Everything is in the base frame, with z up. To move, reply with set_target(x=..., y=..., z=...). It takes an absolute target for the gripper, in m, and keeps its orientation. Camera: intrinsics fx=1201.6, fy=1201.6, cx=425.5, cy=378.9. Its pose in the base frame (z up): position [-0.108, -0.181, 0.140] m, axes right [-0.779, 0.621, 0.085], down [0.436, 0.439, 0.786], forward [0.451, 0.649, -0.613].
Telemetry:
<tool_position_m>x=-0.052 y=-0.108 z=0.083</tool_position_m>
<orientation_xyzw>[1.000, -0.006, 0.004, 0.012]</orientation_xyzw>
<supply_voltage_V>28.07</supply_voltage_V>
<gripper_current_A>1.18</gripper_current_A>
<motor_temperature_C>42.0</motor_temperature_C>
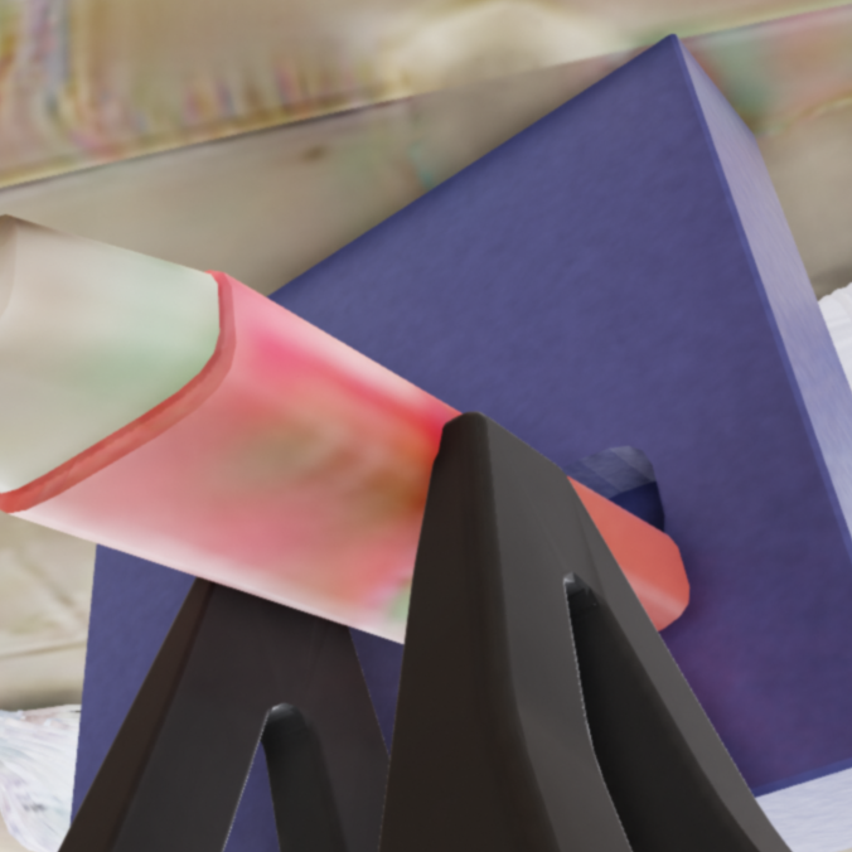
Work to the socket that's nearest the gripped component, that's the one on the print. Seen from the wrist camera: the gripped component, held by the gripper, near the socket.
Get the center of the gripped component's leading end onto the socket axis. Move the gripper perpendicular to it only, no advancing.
set_target(x=-0.047, y=-0.108, z=0.071)
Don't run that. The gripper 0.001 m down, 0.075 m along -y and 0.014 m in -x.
set_target(x=-0.066, y=-0.183, z=0.082)
